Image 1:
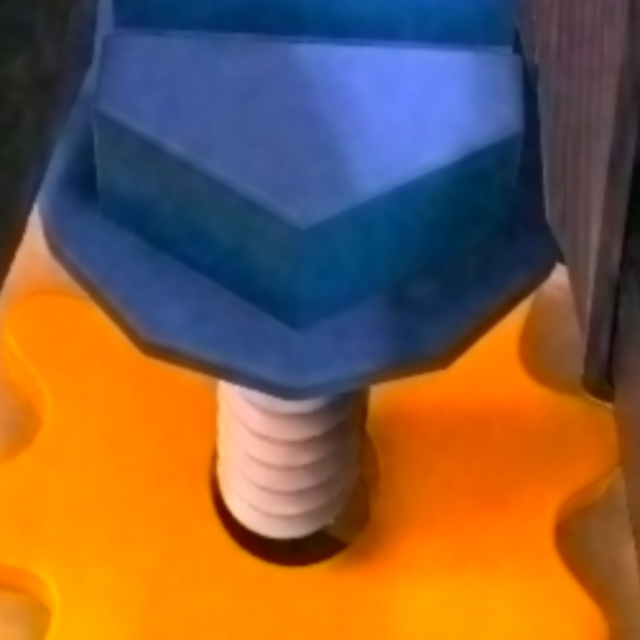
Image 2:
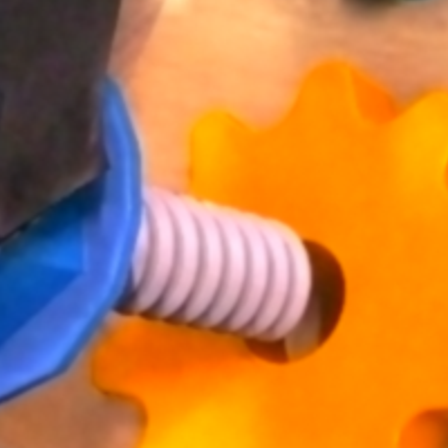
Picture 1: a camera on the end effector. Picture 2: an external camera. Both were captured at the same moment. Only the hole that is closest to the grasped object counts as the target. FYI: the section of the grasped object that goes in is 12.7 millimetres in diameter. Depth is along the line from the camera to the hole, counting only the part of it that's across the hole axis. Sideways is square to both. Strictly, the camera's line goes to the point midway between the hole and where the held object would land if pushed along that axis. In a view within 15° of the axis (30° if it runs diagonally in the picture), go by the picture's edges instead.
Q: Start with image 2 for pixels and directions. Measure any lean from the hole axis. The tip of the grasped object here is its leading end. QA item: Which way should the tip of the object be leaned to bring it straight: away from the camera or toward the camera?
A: The tip should be leaned 6° toward the camera.
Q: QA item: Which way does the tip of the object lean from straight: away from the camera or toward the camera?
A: The tip leans 6° away from the camera.
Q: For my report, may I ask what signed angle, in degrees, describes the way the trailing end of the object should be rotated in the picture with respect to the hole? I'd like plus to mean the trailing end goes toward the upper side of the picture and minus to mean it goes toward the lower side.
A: +7°
